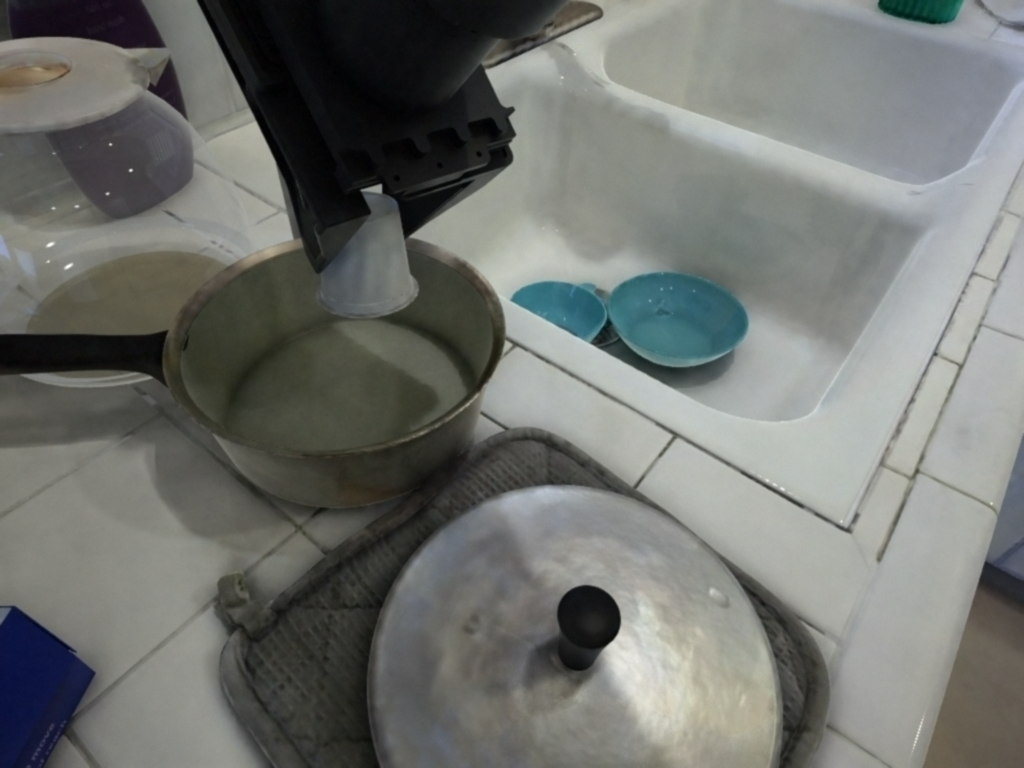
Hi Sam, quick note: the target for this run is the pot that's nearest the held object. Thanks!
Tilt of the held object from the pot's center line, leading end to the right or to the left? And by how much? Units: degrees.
left, 1°
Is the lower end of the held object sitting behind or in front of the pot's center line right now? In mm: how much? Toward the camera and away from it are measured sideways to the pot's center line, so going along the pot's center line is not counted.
behind, 18.0 mm
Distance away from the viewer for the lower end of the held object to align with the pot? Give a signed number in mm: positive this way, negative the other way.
-18.0
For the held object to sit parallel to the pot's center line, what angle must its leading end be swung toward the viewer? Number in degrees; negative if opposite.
-8
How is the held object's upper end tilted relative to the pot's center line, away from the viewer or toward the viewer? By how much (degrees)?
away, 8°
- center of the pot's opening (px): [340, 325]
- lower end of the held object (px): [368, 291]
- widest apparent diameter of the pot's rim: 337 px
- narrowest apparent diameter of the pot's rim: 215 px
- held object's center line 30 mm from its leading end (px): [360, 237]
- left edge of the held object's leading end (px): [316, 297]
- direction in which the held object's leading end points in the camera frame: [-0.02, 0.78, 0.62]
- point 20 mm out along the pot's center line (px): [334, 294]
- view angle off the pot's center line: 49°
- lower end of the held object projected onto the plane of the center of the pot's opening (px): [369, 298]
